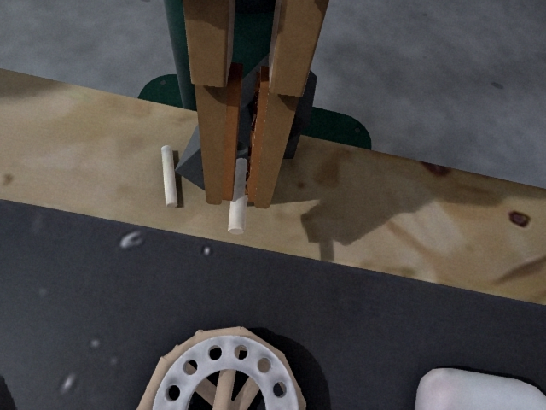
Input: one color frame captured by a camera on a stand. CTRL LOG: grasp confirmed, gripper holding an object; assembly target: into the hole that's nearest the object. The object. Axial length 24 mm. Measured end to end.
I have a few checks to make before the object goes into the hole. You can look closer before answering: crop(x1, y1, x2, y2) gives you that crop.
crop(150, 80, 330, 260)
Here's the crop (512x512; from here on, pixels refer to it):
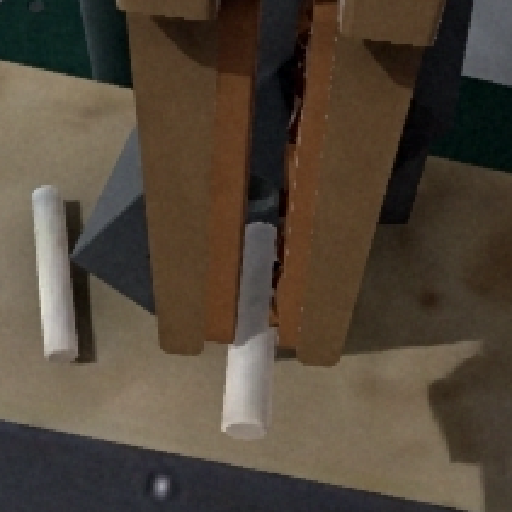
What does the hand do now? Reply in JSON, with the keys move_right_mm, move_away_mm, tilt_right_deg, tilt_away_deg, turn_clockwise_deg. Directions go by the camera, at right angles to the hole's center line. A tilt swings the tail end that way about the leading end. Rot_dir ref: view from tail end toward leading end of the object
{"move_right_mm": -2.6, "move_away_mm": 3.4, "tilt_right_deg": -11, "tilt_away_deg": -7, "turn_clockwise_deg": 0}
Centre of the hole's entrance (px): [249, 192]
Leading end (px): [260, 233]
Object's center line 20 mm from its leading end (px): [247, 399]
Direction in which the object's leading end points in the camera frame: [0.02, -0.88, 0.48]
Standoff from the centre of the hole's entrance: 9 mm
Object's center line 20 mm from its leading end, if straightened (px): [213, 377]
